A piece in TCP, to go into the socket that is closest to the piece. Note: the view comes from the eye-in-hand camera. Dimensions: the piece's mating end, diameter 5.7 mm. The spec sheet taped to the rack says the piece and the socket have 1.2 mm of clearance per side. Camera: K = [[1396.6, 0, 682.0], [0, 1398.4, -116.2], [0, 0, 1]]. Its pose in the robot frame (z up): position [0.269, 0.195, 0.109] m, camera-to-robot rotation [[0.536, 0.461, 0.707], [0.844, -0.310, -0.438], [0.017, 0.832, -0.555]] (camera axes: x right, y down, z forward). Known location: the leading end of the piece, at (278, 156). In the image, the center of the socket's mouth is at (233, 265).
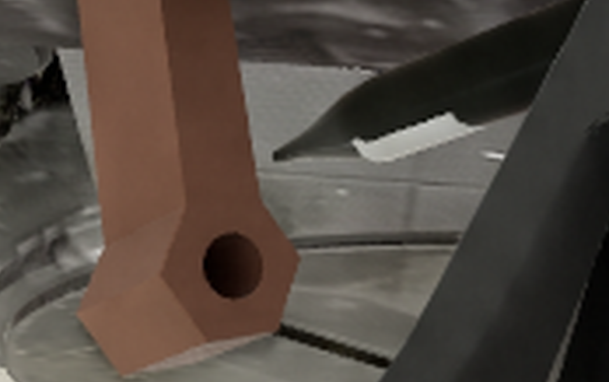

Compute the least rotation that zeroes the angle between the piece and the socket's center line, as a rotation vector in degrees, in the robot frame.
[-3, -1, 2]
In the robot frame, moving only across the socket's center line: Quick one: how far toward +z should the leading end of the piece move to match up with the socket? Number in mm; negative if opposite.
6.2
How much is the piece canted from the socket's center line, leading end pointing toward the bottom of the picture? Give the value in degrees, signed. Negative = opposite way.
-4
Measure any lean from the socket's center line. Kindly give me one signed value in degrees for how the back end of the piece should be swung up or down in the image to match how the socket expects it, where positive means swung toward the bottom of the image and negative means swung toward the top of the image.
-4°
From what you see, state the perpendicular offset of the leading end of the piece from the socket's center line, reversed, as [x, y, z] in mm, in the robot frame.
[7.1, 1.4, 6.2]
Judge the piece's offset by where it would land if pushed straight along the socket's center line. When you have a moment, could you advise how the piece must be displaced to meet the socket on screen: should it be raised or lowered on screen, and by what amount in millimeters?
Lowered, 9.3 mm
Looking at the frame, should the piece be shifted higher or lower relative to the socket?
Lower
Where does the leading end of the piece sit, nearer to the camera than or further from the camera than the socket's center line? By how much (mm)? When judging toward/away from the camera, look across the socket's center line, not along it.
nearer, 2.1 mm
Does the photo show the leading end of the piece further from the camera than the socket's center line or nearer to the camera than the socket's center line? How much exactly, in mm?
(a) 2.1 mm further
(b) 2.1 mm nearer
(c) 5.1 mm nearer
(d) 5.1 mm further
b
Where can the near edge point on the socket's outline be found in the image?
(205, 279)
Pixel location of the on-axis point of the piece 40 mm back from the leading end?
(519, 65)
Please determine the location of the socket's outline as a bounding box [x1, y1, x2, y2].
[203, 232, 262, 299]
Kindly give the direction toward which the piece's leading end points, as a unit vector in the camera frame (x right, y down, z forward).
[-0.75, 0.33, 0.57]
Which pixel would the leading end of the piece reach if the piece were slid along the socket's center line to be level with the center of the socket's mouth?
(188, 201)
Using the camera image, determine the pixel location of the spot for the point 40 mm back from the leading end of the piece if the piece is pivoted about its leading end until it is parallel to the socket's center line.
(508, 38)
